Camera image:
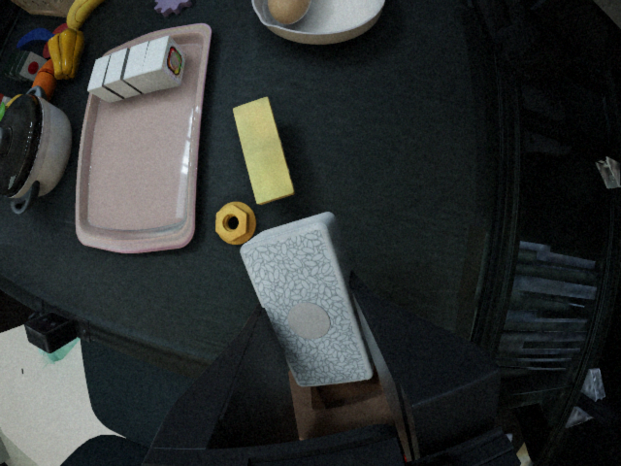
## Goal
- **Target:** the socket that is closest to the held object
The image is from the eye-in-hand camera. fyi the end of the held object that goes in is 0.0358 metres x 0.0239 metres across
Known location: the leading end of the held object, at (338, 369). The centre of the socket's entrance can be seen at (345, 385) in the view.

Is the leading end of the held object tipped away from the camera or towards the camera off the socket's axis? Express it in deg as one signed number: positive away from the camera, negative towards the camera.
-14
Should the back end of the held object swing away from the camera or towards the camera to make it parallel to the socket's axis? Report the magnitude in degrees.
14° towards
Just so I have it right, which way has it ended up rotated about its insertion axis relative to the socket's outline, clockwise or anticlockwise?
Clockwise
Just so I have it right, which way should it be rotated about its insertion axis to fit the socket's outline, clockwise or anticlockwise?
Anticlockwise
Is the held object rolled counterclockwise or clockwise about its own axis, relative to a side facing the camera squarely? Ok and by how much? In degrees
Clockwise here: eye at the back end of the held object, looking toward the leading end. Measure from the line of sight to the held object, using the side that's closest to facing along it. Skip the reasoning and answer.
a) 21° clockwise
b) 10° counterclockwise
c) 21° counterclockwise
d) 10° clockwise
a
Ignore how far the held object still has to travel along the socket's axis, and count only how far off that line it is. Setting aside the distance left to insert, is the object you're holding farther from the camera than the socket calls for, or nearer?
Nearer
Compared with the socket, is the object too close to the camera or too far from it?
Too close
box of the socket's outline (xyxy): [309, 358, 384, 412]
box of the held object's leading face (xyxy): [299, 349, 375, 389]
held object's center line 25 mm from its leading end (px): (322, 327)
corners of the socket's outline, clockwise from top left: (309, 375), (374, 358), (384, 395), (312, 412)
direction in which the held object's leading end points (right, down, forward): [0.32, 0.93, 0.18]
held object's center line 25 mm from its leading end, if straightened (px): (324, 335)
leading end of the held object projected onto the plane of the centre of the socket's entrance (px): (346, 387)
